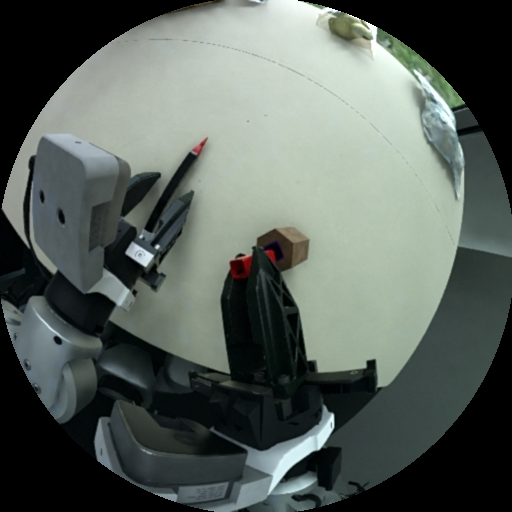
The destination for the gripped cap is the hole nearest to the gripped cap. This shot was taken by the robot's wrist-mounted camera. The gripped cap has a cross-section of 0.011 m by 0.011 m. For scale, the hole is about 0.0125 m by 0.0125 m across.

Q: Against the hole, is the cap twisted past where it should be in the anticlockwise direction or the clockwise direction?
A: clockwise

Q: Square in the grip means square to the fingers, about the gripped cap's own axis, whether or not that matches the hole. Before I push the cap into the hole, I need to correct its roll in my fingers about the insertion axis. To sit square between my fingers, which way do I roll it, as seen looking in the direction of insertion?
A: Counterclockwise

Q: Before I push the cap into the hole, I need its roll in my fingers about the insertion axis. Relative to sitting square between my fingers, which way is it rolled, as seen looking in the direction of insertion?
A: Clockwise

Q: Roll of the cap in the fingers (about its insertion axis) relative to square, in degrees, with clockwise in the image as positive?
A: 13°

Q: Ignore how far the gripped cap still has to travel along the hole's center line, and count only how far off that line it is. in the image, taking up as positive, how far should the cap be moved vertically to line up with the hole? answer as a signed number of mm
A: +3 mm

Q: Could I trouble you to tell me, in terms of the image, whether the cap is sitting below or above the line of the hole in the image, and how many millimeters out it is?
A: Below, 3 mm

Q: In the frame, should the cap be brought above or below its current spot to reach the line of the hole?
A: Above
